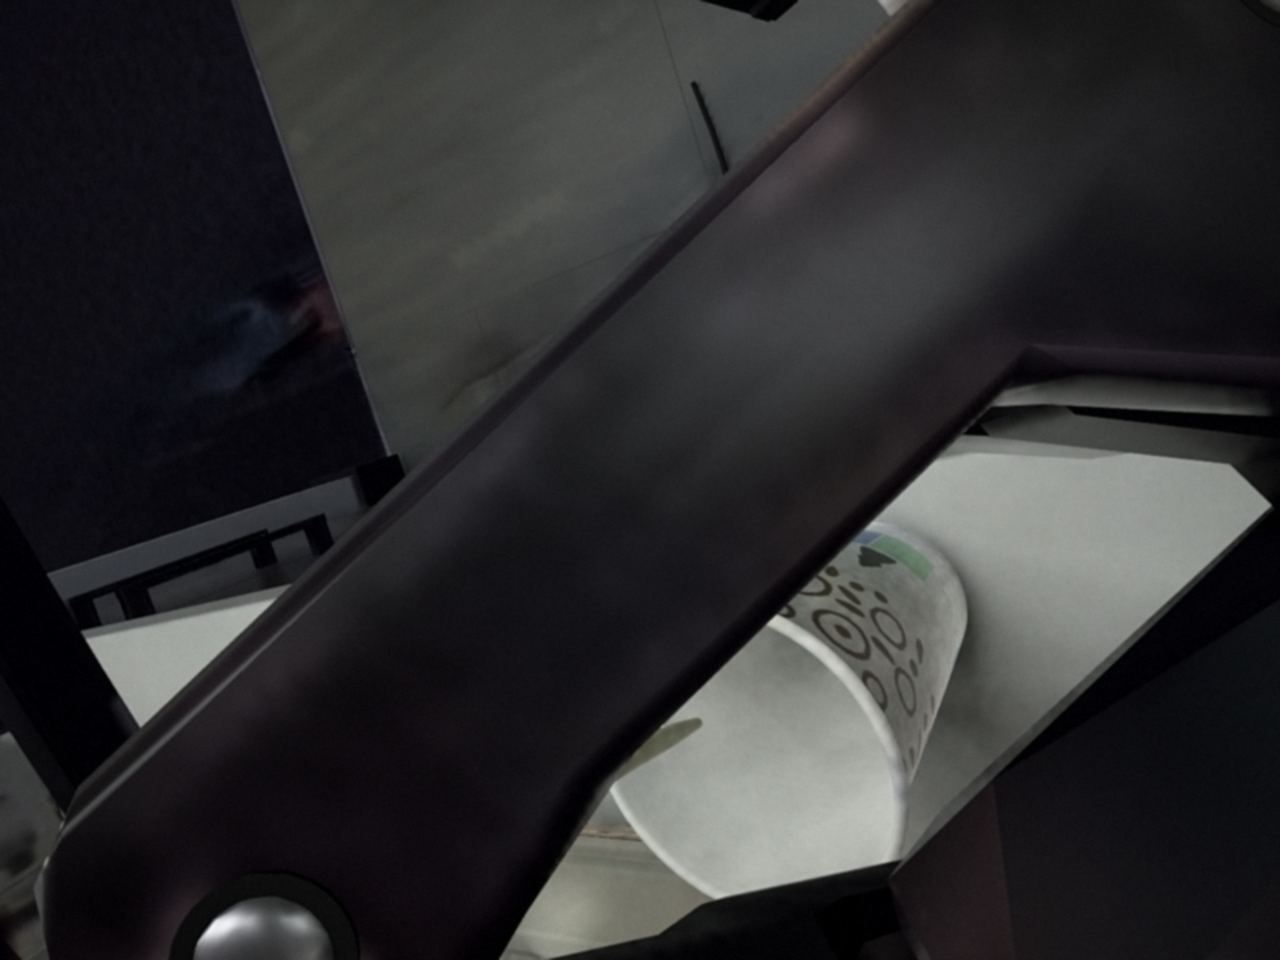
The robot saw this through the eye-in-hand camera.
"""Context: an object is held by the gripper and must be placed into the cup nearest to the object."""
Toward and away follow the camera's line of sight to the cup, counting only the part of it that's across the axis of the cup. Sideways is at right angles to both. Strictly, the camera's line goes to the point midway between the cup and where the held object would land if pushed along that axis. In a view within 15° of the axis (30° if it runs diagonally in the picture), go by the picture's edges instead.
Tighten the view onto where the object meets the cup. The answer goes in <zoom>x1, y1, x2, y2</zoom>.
<zoom>440, 310, 1090, 960</zoom>
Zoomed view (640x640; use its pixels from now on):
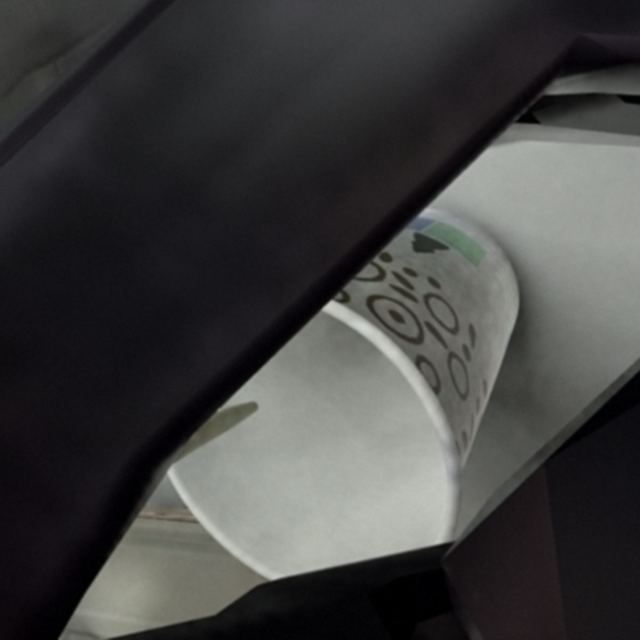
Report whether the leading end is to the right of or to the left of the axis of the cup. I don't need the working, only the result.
left
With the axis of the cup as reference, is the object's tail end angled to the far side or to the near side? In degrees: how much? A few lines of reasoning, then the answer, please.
If it were straight, the object would be seen about 41° from end-on
It's seen about 17° from end-on
Its tail end leans 41 - 17 = 24° to the near side, so its leading end points to the far side
Final answer: 24° to the near side
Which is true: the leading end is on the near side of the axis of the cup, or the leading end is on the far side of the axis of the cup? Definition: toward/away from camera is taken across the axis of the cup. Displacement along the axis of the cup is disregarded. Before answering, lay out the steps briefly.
Leading end at (253, 406), cup at (288, 447)
Gap along the axis ≈ 5.2 mm
Pushed straight in, it lands at (263, 396)
Its miss has a component of 17.1 px to the near side
Scale that way ≈ 2.96 px/mm
Offset = 17.1 / 2.96 = 5.8 mm
Final answer: near side
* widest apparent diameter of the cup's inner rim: 333 px
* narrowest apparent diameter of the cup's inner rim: 244 px
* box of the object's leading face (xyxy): [248, 400, 259, 411]
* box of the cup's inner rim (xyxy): [156, 298, 446, 591]
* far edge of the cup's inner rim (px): (209, 526)
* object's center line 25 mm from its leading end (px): (227, 425)
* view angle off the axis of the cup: 41°
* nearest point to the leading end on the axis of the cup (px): (279, 457)
